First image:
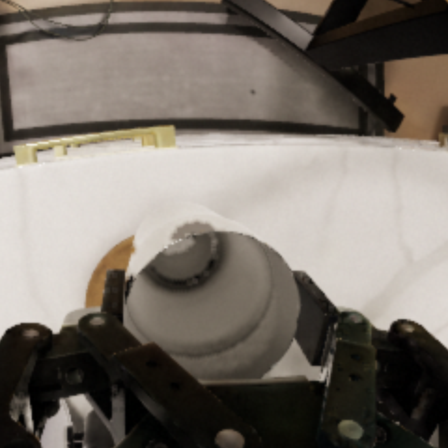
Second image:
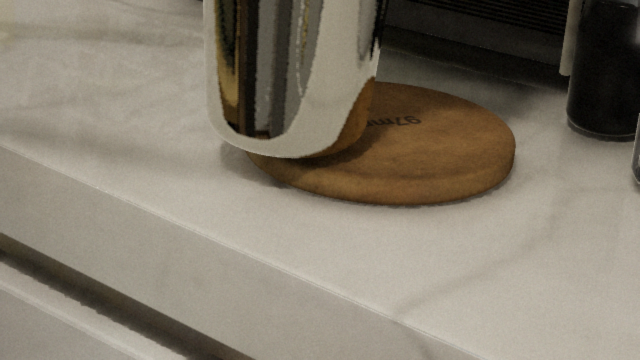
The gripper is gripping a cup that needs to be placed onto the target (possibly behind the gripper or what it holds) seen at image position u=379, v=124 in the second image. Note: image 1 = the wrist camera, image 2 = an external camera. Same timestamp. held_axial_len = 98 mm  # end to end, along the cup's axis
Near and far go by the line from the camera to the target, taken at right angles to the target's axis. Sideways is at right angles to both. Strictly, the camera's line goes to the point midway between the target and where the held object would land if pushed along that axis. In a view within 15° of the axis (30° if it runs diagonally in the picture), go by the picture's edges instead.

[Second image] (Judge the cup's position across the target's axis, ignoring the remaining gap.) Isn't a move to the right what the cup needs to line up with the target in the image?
Yes
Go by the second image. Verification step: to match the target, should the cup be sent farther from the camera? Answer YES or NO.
YES
